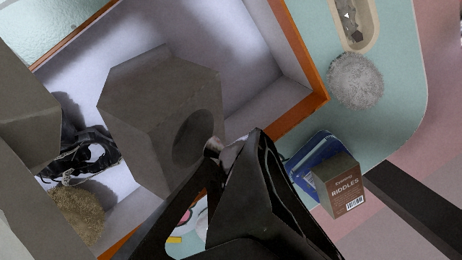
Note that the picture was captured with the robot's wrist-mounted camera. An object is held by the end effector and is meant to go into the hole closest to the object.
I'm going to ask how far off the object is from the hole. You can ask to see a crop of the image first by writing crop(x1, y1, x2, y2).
crop(130, 70, 260, 200)
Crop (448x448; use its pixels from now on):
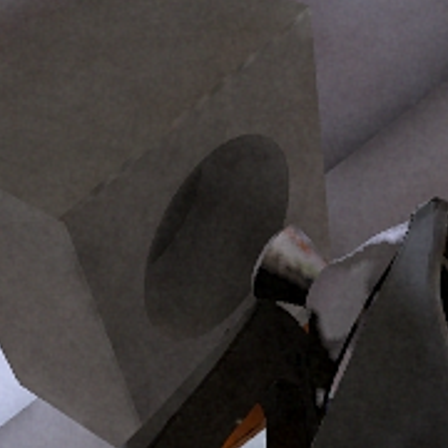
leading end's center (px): (272, 258)
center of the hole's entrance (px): (222, 238)
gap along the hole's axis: 9.3 mm
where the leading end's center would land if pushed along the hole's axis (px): (226, 235)

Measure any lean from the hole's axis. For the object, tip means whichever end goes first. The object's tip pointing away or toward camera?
toward

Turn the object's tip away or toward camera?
away

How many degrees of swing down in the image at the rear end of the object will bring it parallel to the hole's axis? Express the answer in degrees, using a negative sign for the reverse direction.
-2

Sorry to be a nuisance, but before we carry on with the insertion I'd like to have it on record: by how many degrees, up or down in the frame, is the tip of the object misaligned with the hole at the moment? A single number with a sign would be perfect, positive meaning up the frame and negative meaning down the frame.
+2°

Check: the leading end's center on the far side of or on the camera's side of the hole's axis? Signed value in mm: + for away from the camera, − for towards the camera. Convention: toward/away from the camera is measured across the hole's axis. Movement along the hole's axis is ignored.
0.5

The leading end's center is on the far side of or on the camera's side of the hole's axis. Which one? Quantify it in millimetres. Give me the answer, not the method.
0.5 mm to the far side
